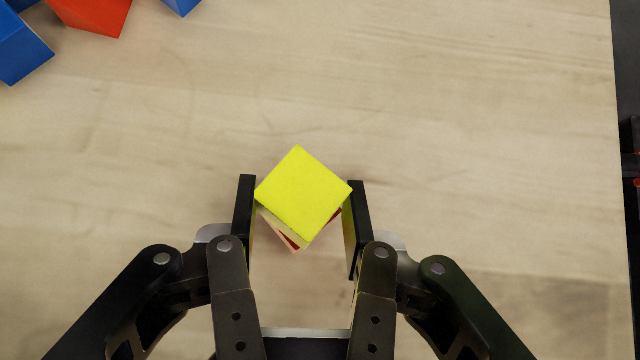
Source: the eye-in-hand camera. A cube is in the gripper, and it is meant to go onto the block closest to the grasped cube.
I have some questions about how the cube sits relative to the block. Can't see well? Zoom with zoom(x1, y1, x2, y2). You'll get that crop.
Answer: zoom(210, 150, 390, 330)
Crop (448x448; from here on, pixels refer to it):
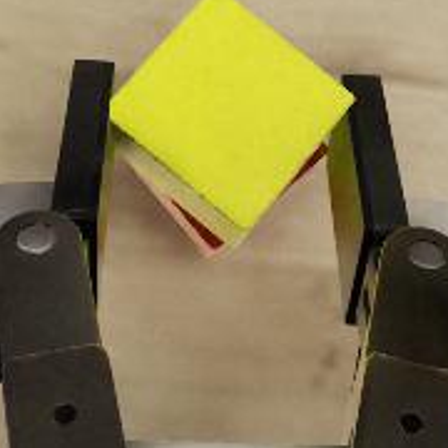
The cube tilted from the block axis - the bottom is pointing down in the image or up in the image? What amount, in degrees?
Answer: down, 2°
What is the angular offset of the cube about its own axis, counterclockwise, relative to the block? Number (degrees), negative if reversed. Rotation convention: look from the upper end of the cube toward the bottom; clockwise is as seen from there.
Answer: +10
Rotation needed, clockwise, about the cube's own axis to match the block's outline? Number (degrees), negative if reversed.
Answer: +10
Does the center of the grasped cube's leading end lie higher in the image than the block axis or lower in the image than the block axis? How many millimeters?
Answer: lower, 0.2 mm
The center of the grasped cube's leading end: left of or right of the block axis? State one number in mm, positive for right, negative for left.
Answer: -0.4
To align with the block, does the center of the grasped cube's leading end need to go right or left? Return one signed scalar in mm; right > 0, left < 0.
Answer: +0.4
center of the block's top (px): [222, 139]
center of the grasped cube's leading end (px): [220, 139]
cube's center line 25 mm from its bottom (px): [228, 109]
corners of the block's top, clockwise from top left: [109, 128], [229, 31], [332, 150], [213, 252]
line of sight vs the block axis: 9°
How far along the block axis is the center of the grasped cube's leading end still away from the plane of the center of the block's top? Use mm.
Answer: Unclear when looking along the axis: probably 0 to 16 mm. A side view would settle it.
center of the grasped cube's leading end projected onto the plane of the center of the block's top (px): [220, 140]
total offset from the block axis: 0.4 mm
